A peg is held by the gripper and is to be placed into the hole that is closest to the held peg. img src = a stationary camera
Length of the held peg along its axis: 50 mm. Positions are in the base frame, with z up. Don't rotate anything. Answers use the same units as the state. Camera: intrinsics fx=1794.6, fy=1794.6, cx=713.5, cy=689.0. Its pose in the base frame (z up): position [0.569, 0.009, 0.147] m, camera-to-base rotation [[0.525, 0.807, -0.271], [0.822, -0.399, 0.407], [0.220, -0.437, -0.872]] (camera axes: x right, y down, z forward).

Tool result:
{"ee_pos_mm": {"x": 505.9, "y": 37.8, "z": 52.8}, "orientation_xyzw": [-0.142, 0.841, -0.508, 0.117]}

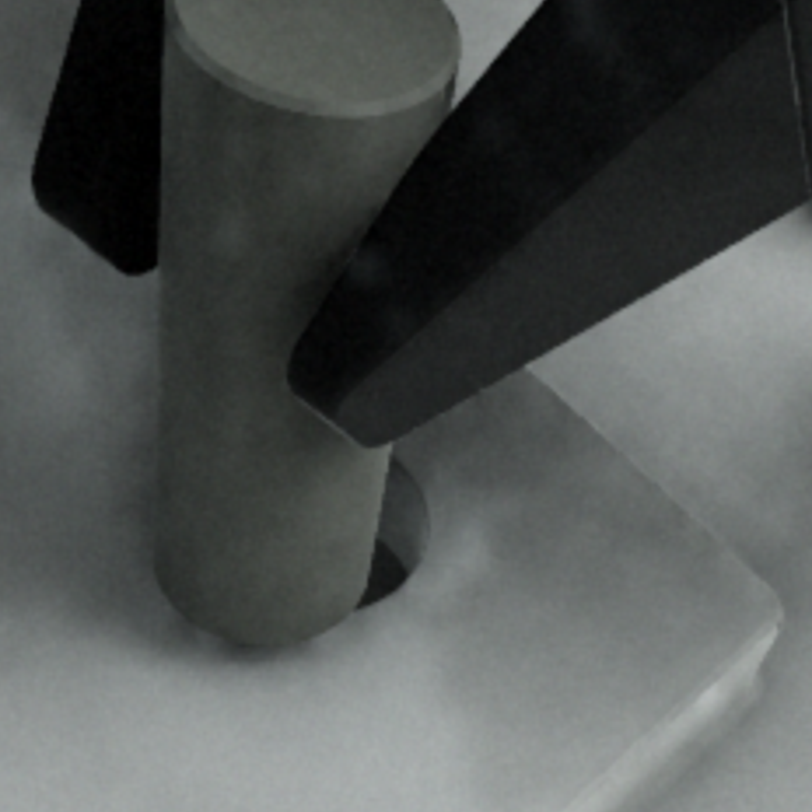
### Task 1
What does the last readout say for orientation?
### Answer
[-0.142, 0.841, -0.508, 0.117]

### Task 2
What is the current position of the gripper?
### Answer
{"x": 505.9, "y": 37.8, "z": 52.8}
